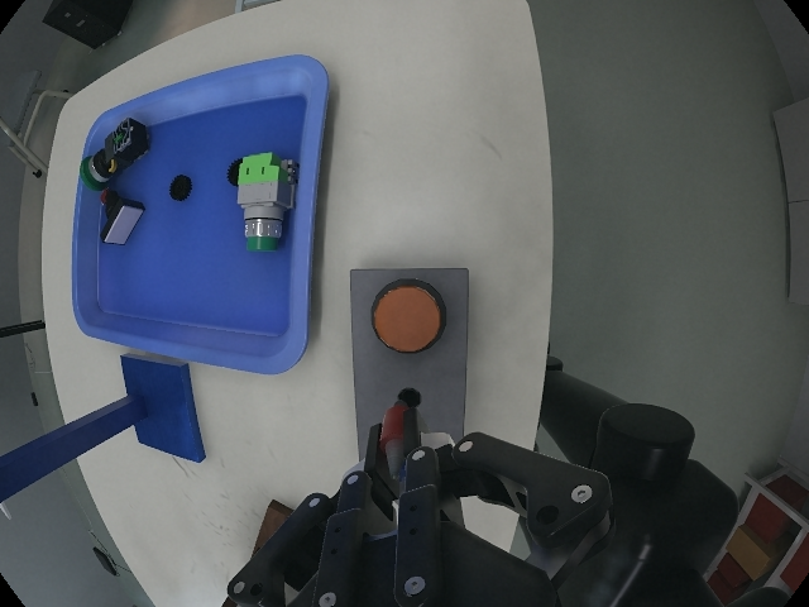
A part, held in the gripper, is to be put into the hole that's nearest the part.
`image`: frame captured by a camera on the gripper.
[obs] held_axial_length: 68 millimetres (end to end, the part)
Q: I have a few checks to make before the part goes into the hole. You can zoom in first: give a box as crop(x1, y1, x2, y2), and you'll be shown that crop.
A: crop(330, 330, 460, 460)
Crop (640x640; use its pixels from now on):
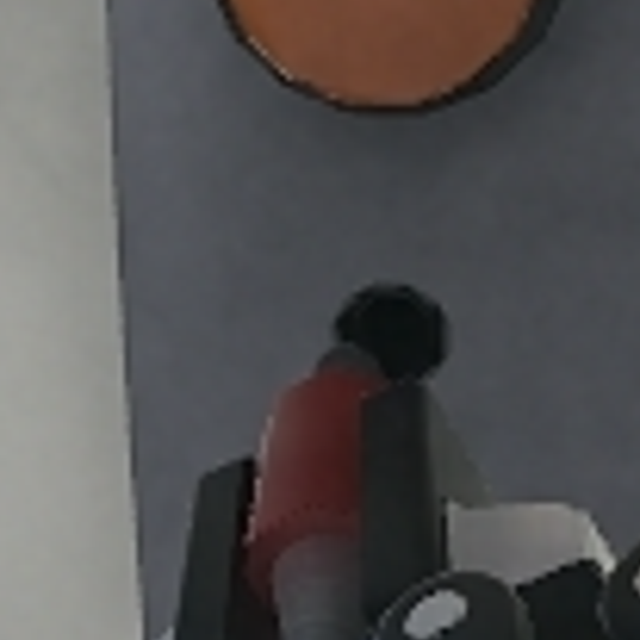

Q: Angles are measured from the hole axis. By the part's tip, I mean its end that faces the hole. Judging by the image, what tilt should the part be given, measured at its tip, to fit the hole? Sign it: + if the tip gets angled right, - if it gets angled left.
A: 3°

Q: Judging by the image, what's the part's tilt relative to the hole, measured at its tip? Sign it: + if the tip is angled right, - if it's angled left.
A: -3°

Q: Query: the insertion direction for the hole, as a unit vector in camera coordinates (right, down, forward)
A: [0.08, -0.11, 0.99]

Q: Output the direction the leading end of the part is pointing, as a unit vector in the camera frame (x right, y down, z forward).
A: [0.03, -0.17, 0.98]

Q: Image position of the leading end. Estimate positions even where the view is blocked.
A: [348, 361]

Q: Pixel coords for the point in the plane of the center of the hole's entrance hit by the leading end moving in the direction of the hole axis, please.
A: [358, 314]

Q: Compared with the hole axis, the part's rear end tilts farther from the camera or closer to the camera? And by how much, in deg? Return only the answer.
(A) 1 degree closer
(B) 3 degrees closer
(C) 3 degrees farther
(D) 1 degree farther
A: C

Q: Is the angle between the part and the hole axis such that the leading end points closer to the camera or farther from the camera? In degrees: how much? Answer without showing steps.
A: 3 degrees closer

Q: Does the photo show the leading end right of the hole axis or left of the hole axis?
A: left

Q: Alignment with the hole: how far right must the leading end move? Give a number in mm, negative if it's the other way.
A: 4.6

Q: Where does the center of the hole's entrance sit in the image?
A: [391, 337]
